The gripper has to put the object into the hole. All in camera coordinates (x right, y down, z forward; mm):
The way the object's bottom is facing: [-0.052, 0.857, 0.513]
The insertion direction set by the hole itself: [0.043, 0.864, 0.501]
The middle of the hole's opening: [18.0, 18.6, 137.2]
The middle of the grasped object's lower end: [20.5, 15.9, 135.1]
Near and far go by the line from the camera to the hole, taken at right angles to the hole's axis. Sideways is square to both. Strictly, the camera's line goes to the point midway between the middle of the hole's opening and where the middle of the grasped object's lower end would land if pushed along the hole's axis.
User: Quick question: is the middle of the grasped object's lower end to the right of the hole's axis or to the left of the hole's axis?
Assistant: right
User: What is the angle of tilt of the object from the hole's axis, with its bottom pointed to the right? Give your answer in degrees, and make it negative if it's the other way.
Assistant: -6
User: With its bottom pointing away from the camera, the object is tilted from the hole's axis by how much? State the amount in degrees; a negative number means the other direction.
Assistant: 0
